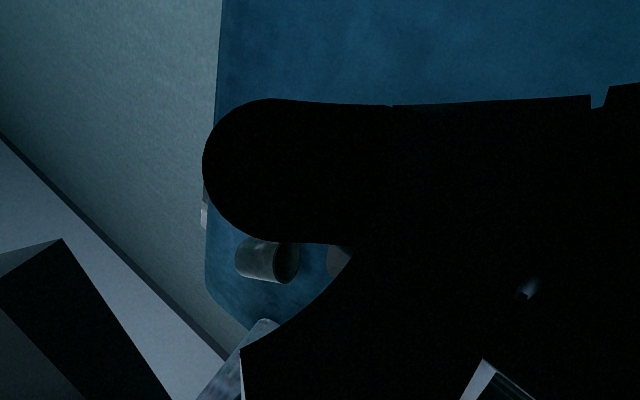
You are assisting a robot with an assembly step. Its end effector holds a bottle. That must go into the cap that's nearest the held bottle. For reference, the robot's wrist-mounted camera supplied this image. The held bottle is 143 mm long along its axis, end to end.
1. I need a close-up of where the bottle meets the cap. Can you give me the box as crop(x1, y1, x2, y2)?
crop(250, 190, 380, 320)
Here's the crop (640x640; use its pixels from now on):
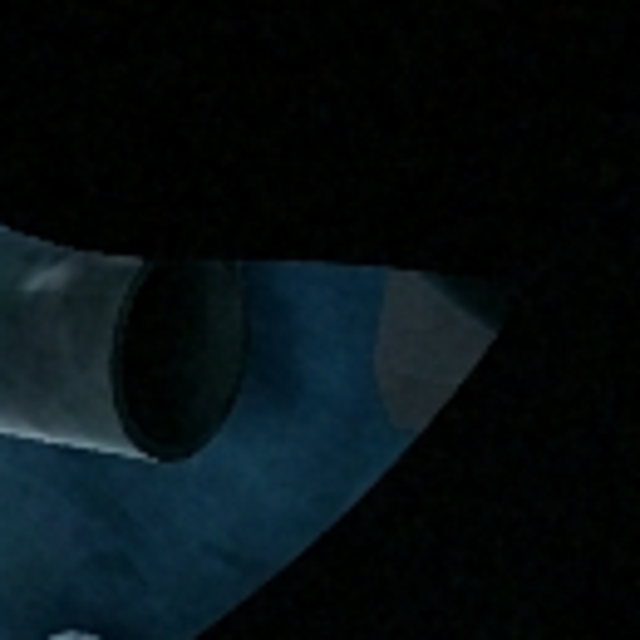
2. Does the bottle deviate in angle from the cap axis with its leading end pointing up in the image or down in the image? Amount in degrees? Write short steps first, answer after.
Leading end at (422, 323)
10 mm back along its center line: (508, 342)
If it were straight, that would be at (509, 329)
The difference has a component of 12.7 px down in the image
At about 9.92 px/mm, that's 12.7 / 9.92 = 1.3 mm
Its tail end leans asin(1.3 / 10) = 7° that way, so its leading end points up in the image
So: Up, 7 degrees
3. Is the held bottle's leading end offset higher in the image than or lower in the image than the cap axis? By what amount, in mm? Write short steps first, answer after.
Leading end at (422, 323), cap at (187, 344)
Gap along the axis ≈ 32.0 mm
Pushed straight in, it lands at (193, 305)
Its miss has a component of 39.3 px up in the image
Scale that way ≈ 8.31 px/mm
Offset = 39.3 / 8.31 = 4.7 mm
So: Higher, 4.7 mm
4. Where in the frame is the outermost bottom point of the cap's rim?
(174, 446)
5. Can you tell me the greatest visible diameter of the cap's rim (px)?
200 px
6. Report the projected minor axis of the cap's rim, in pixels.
119 px
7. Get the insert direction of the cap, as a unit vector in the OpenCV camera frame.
[-0.87, 0.07, 0.49]
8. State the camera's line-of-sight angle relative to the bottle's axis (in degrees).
66 degrees
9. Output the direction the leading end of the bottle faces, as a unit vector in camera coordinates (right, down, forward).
[-0.86, -0.06, 0.51]
